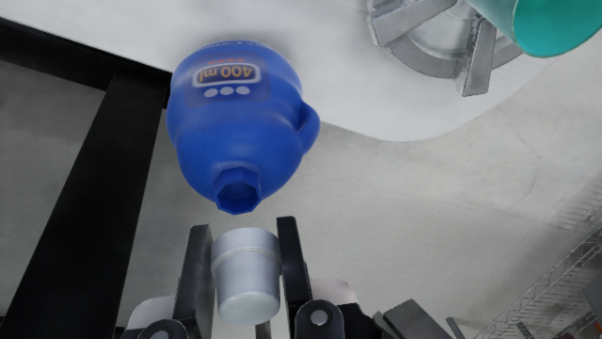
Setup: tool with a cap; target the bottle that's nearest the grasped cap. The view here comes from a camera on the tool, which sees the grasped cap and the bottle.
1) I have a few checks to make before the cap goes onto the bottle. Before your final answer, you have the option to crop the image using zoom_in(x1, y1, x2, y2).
zoom_in(160, 119, 380, 339)
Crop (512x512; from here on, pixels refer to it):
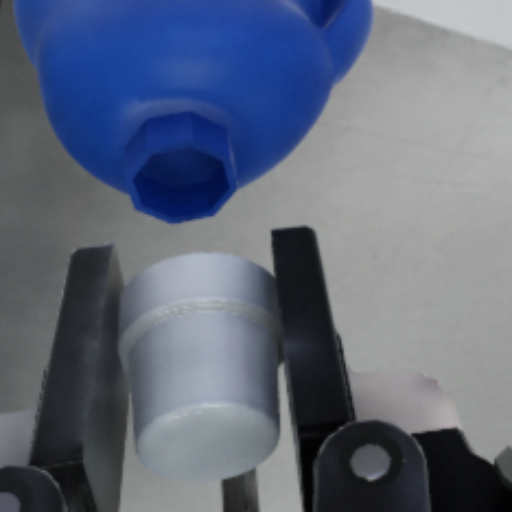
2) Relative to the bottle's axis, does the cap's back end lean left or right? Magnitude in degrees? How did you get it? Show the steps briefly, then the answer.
Leading end at (201, 305)
20 mm back along its center line: (208, 423)
If it were straight, that would be at (207, 420)
The difference has a component of 0.7 px right
At about 7.48 px/mm, that's 0.7 / 7.48 = 0.1 mm
Its back end leans asin(0.1 / 20) = 0° that way
=> 0 degrees
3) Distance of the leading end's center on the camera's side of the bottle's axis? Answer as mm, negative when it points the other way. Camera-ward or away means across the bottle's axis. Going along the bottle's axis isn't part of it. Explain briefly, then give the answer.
Leading end at (201, 305), bottle at (181, 184)
Gap along the axis ≈ 27.1 mm
Pushed straight on, it lands at (194, 183)
Its miss has a component of 0.5 px away from the camera
Scale that way ≈ 4.23 px/mm
Offset = 0.5 / 4.23 = 0.1 mm
=> -0.1
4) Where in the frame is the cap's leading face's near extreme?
(198, 250)
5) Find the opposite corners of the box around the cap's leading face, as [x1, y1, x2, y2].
[116, 250, 282, 354]
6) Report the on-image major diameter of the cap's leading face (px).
166
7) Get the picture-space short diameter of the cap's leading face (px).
103
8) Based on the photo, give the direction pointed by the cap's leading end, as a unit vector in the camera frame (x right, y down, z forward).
[-0.15, -0.65, 0.75]
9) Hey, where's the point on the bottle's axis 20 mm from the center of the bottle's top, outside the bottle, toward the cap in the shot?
(185, 270)
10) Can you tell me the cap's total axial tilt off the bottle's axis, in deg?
2
